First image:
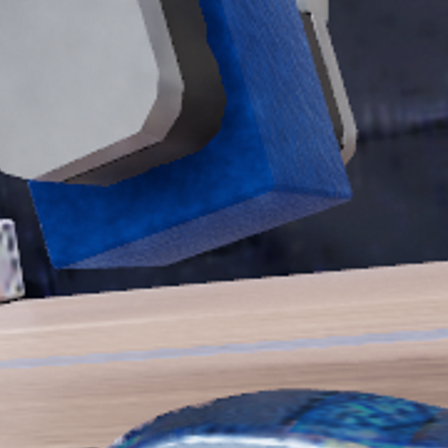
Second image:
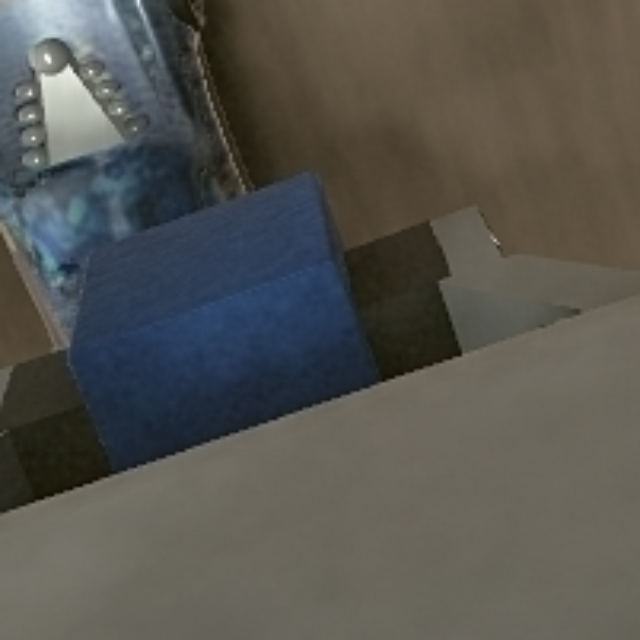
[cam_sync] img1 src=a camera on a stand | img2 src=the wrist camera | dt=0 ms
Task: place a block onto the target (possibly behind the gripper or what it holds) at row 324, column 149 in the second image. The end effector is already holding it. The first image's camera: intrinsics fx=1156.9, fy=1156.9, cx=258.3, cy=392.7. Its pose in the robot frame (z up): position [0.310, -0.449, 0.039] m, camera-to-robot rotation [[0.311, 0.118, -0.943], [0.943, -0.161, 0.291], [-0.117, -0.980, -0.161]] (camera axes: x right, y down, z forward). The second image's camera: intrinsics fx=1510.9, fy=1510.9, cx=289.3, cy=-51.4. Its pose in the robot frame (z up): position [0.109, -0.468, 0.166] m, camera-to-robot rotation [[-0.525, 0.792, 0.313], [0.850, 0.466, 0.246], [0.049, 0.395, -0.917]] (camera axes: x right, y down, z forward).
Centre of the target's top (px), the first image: (253, 400)
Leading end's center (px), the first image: (211, 233)
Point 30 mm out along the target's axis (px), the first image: (214, 70)
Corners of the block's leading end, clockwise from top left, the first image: (50, 271), (274, 189), (355, 199), (163, 267)
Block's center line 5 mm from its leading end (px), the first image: (198, 187)
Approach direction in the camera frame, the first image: [0.12, 0.98, 0.16]
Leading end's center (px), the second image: (242, 315)
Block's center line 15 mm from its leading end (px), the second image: (246, 381)
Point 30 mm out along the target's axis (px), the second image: (138, 515)
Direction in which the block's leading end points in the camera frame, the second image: [-0.05, -0.18, 0.98]
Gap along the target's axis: 15.4 mm
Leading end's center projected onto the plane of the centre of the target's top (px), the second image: (239, 231)
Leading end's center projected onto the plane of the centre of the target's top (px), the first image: (229, 377)
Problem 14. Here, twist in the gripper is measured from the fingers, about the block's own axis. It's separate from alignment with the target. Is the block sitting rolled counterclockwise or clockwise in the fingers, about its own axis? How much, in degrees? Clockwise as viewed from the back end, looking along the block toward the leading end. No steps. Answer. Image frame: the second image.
1 deg counterclockwise
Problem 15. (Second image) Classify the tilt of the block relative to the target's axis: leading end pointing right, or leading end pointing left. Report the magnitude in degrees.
0 deg
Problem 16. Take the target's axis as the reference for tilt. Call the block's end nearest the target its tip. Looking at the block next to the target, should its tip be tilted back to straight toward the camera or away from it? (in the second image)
Its tip should be tilted back toward the camera.
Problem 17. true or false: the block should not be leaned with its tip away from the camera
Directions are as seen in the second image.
true
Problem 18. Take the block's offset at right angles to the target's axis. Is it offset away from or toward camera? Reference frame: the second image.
Toward
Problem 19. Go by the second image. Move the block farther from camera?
Yes
